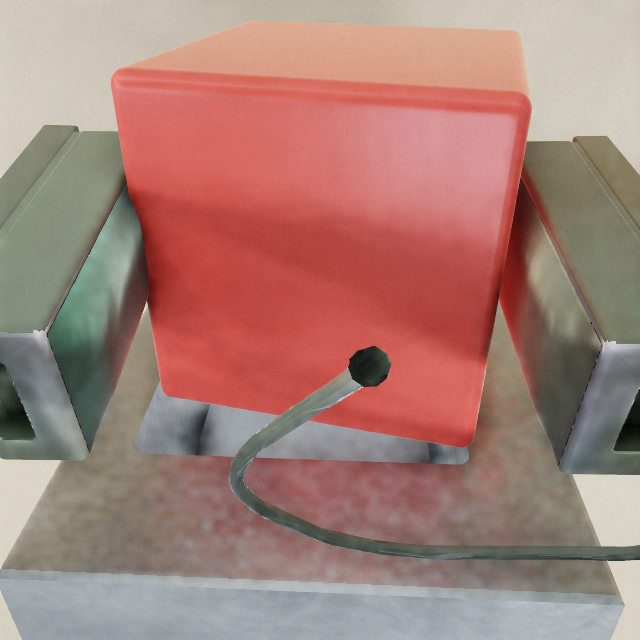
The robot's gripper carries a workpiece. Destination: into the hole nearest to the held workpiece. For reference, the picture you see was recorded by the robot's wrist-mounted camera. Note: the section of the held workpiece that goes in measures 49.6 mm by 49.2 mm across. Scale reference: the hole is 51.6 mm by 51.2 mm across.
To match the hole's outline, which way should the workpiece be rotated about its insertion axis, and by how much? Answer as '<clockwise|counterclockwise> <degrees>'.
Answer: counterclockwise 11
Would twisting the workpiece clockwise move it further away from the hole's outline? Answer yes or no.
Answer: Yes
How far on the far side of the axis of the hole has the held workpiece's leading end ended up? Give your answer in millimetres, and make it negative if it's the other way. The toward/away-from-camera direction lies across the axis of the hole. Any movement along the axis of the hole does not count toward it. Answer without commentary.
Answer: 2
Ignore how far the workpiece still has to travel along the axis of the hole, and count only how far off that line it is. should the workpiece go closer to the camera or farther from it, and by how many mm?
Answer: closer to the camera, 2 mm
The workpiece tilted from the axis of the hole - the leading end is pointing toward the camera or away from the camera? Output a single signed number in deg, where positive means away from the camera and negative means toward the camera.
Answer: 0
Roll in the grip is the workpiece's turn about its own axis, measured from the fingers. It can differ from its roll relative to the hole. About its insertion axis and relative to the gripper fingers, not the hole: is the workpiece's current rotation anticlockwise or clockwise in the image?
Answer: clockwise
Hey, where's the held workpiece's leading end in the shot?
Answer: [341, 339]
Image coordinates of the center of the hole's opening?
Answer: [308, 358]
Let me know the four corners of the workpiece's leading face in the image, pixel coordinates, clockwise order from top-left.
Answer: [259, 265], [482, 291], [471, 455], [158, 401]
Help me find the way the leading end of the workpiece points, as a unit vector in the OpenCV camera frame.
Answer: [0.00, 0.85, 0.53]
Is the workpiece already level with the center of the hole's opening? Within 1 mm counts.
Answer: no
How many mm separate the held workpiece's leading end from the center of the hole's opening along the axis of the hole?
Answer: 3 mm
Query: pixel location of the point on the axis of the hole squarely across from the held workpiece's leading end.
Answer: [308, 345]
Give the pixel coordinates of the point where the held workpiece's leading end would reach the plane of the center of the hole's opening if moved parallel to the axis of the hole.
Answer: [341, 352]
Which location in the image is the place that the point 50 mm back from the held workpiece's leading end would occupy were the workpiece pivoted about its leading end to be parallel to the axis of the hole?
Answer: [347, 45]
